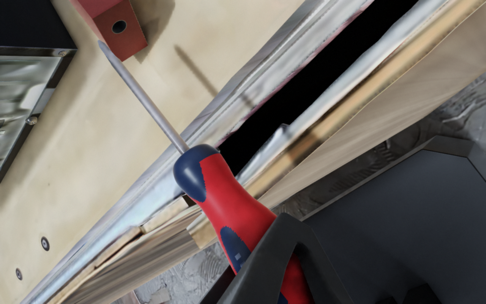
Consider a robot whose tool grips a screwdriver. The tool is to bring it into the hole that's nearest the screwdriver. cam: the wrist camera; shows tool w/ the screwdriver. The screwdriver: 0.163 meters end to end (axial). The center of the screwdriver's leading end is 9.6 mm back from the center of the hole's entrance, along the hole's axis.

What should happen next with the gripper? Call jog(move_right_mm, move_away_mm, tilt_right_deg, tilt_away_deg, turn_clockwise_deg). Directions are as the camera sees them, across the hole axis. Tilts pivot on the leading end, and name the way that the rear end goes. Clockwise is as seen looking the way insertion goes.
jog(12.1, 12.3, 0, -1, 0)
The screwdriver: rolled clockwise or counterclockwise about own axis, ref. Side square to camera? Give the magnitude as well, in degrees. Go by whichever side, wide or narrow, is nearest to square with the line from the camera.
Hard to tell from this view: somewhere between 14° clockwise and 22° counterclockwise. I'd look again from closer, or from another side.
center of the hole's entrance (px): (119, 26)
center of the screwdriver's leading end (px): (98, 40)
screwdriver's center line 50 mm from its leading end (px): (158, 116)
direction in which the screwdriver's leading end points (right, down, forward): [-0.62, -0.74, 0.25]
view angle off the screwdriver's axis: 51°
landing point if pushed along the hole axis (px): (88, 27)
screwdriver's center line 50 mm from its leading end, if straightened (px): (157, 116)
